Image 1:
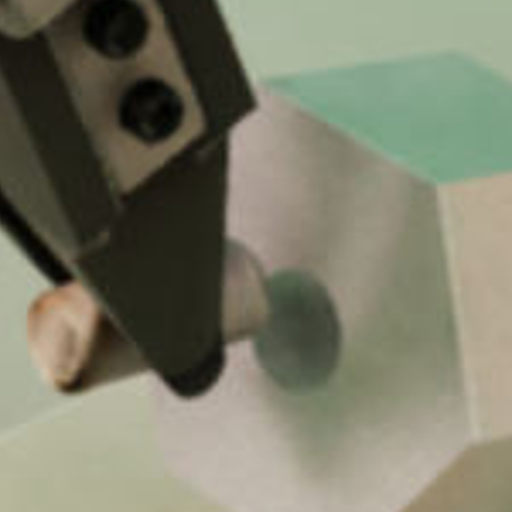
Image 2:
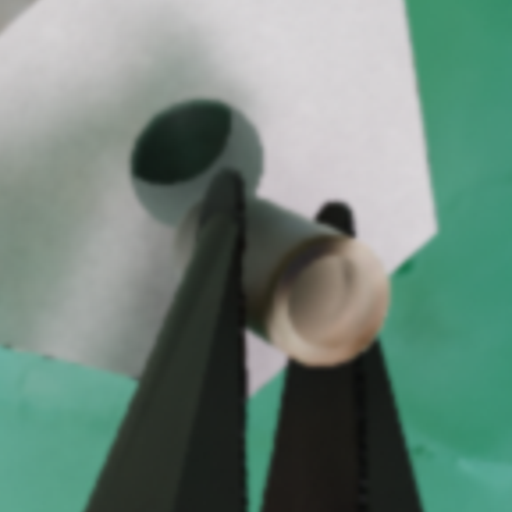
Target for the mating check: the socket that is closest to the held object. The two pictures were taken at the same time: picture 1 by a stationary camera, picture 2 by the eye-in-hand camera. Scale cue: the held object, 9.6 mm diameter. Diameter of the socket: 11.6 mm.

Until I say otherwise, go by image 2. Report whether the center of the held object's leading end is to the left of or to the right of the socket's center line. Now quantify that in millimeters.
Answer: Right, 1.0 mm
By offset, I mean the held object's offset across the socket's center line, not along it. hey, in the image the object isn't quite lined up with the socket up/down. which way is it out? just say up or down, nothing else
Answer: down
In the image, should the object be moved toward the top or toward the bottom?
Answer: Top
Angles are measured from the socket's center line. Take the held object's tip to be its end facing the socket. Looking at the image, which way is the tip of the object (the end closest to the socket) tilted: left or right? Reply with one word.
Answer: left
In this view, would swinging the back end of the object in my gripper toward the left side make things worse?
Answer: No
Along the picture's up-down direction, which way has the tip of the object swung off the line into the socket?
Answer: Downward
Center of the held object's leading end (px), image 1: (238, 287)
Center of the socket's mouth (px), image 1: (295, 331)
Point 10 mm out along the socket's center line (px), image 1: (219, 346)
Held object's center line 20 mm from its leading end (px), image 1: (61, 342)
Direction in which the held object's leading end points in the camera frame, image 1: [0.81, -0.28, 0.52]
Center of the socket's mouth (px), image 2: (197, 165)
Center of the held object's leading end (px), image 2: (225, 245)
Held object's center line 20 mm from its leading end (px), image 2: (328, 301)
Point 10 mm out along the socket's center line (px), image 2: (224, 204)
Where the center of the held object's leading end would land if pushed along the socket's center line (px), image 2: (208, 219)
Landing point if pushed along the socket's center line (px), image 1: (287, 278)
